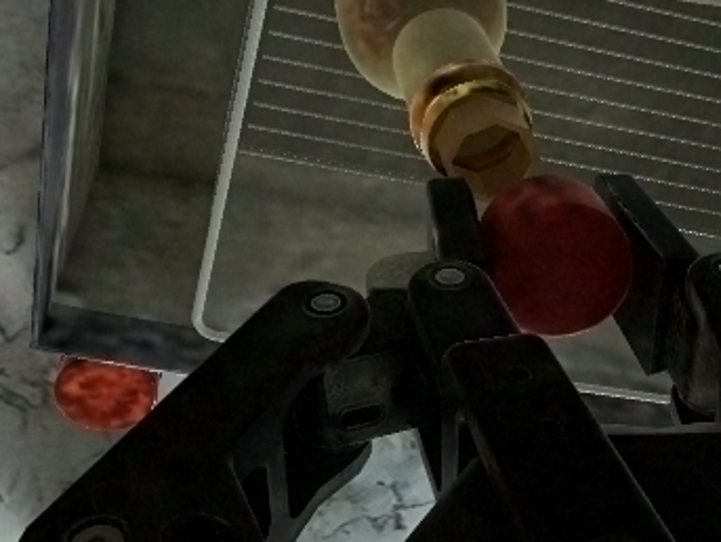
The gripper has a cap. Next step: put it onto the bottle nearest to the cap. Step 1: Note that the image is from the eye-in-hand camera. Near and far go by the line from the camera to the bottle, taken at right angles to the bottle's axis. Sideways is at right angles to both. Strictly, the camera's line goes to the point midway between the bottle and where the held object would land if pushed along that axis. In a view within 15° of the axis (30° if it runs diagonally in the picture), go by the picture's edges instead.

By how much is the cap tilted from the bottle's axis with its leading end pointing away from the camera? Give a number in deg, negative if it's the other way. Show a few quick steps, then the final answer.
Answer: Leading end at (543,238)
10 mm back along its center line: (557,263)
If it were straight, that would be at (560,272)
The difference has a component of 7.9 px closer to the camera
At about 4.63 px/mm, that's 7.9 / 4.63 = 1.7 mm
Its tail end leans asin(1.7 / 10) = 10° that way, so its leading end points farther from the camera
Answer: 10

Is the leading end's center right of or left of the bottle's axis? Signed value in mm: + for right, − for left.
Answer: 2.4

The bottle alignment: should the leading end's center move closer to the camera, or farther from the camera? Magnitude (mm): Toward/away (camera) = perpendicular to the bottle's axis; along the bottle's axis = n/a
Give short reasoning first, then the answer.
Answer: Leading end at (543,238), bottle at (491,161)
Gap along the axis ≈ 24.1 mm
Pushed straight on, it lands at (510,171)
Its miss has a component of 17.0 px farther from the camera
Scale that way ≈ 4.17 px/mm
Offset = 17.0 / 4.17 = 4.1 mm
Answer: 4.1 mm closer
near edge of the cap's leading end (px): (515,181)
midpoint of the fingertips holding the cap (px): (525,220)
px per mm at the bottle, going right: 5.1
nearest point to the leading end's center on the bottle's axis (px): (522,227)
